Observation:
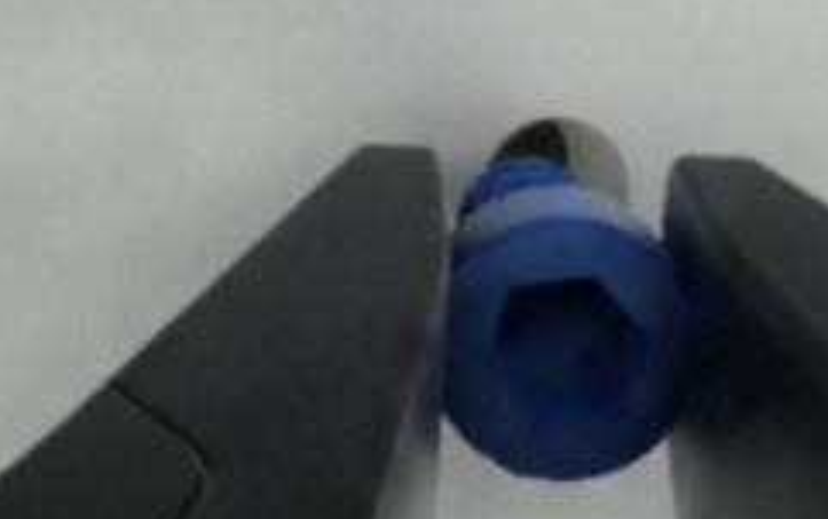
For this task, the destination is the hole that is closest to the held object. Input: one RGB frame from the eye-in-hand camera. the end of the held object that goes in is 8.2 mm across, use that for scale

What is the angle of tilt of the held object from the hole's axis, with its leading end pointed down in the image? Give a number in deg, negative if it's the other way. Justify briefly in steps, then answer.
Leading end at [524, 222]
20 mm back along its center line: [554, 307]
If it were straight, that would be at [618, 286]
The difference has a component of 19.8 px down in the image
At about 19.71 px/mm, that's 19.8 / 19.71 = 1.0 mm
Its back end leans asin(1.0 / 20) = 3° that way, so its leading end points up in the image
=> -3
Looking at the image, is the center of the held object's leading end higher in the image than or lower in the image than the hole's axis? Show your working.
Leading end at [524, 222], hole at [556, 192]
Gap along the axis ≈ 1.9 mm
Pushed straight in, it lands at [516, 217]
Its miss has a component of 24.1 px down in the image
Scale that way ≈ 16.45 px/mm
Offset = 24.1 / 16.45 = 1.5 mm
=> lower
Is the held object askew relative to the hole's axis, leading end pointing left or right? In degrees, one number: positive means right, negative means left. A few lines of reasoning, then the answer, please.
Leading end at [524, 222]
20 mm back along its center line: [554, 307]
If it were straight, that would be at [618, 286]
The difference has a component of 62.8 px left
At about 19.22 px/mm, that's 62.8 / 19.22 = 3.3 mm
Its back end leans asin(3.3 / 20) = 9° that way, so its leading end points right
=> +9
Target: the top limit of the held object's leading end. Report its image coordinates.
[524, 153]
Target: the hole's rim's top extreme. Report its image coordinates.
[556, 118]
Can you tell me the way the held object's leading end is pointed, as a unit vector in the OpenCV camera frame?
[0.01, -0.08, 1.00]
